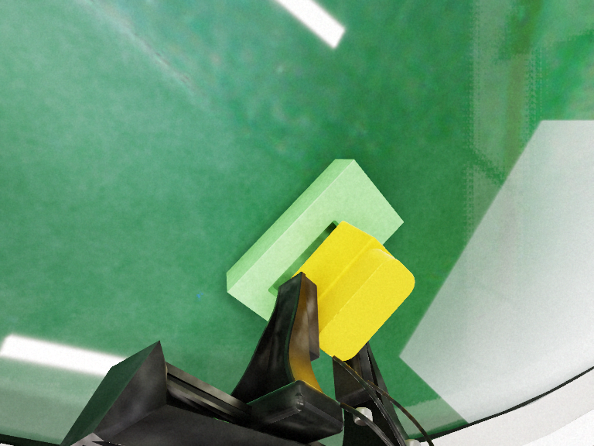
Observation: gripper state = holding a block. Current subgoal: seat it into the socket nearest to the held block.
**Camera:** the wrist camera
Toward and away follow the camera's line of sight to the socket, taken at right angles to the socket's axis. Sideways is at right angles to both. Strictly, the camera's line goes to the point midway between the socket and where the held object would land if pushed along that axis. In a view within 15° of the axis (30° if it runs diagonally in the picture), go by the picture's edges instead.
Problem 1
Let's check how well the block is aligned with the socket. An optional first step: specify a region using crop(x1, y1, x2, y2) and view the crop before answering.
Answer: crop(220, 160, 410, 350)
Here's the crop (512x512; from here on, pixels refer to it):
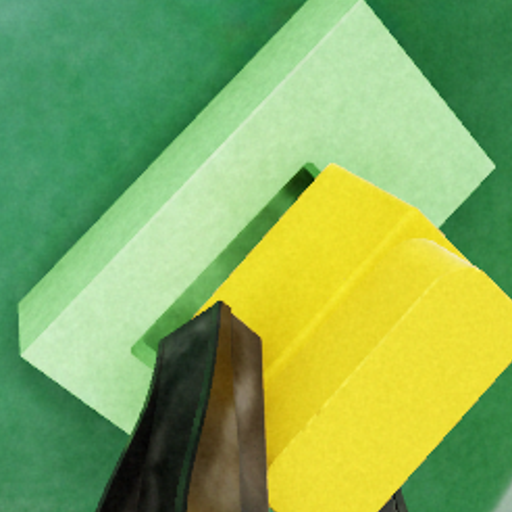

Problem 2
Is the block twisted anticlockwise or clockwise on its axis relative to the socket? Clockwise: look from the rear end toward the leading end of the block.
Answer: Anticlockwise

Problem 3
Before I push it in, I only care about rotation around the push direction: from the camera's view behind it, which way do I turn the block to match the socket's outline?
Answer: Clockwise

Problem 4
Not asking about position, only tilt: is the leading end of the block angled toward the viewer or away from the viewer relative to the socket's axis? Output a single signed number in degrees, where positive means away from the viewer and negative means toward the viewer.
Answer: 0

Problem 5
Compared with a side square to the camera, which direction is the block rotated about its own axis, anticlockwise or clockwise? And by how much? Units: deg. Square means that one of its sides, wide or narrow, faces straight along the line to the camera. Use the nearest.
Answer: Anticlockwise, 6 degrees

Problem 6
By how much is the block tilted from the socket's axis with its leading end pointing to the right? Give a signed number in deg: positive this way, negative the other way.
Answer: 1

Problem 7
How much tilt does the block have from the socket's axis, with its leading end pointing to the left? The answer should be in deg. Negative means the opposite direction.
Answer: -1

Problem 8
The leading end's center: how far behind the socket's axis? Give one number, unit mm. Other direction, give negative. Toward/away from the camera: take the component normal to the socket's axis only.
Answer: -0.3
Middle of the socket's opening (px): (263, 295)
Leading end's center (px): (288, 289)
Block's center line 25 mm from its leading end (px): (330, 334)
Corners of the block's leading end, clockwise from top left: (331, 160), (405, 233), (247, 410), (163, 349)
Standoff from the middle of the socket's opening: 6.7 mm
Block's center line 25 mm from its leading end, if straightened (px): (330, 333)
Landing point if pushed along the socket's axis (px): (278, 279)
